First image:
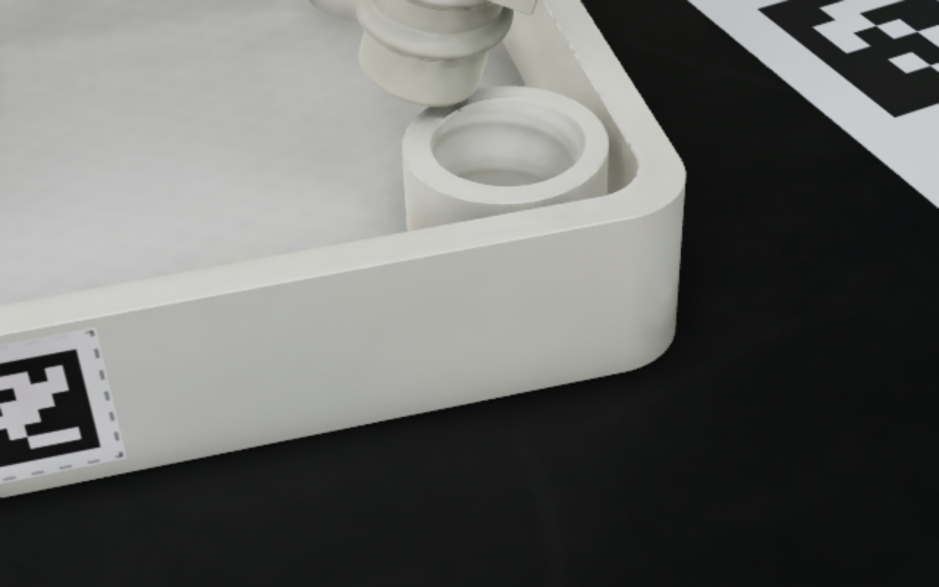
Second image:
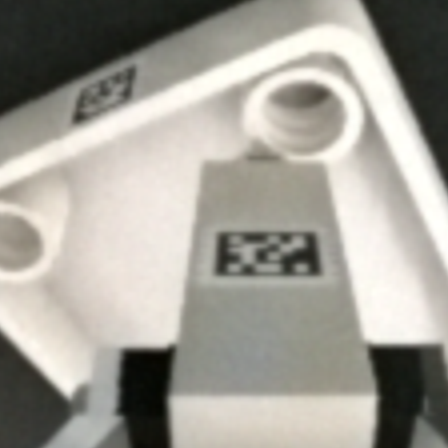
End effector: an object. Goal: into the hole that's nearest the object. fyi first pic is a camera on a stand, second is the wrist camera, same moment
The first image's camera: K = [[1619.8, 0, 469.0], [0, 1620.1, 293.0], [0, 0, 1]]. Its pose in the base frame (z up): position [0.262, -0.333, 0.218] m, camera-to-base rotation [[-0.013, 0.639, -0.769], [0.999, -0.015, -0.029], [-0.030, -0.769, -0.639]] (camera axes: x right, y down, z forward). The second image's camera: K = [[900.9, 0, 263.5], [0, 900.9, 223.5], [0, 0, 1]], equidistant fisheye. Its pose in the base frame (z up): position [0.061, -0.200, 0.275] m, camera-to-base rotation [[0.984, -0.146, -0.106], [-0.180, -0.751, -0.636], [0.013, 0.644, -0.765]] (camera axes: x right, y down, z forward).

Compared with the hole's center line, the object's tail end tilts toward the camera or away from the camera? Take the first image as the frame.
Toward

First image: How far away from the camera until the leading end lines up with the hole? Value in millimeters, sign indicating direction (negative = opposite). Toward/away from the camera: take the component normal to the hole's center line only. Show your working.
The first image: leading end at [417, 71], hole at [507, 141]
The second image: leading end at [262, 180], hole at [302, 119]
Let g be the gap along the axis, d the offset away from the first image's camera, and s the offset to the right in the first image
s ≈ -14.0 mm
In the first image it looks 11.7 mm out along the axis: 0.83 g + 0.56 d + 0.02 s = 11.7
In the second image it looks -12.3 mm across the axis (right is positive): -0.99 d - 0.12 s = -12.3
Solving: g = 4.9 mm, d = 14.1 mm
Answer: -14.1

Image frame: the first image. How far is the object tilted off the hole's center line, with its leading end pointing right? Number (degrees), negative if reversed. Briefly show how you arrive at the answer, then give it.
Leading end at [417, 71]
10 mm back along its center line: [432, 21]
If it were straight, that would be at [414, 17]
The difference has a component of 17.3 px right
At about 6.28 px/mm, that's 17.3 / 6.28 = 2.8 mm
Its tail end leans asin(2.8 / 10) = 16° that way, so its leading end points left
Answer: -16
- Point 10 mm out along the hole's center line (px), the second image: [304, 140]
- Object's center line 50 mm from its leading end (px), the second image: [265, 259]
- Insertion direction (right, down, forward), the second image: [-0.01, -0.64, 0.76]
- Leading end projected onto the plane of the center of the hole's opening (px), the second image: [262, 169]
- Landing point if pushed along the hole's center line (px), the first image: [419, 96]

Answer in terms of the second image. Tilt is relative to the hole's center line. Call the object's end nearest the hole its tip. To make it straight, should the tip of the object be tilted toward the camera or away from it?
The tip should be tilted 16° toward the camera.

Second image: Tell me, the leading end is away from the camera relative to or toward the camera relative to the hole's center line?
Away

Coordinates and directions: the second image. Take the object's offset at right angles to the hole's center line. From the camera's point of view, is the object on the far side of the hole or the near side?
The far side

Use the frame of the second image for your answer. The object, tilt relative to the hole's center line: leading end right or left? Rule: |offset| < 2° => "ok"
ok
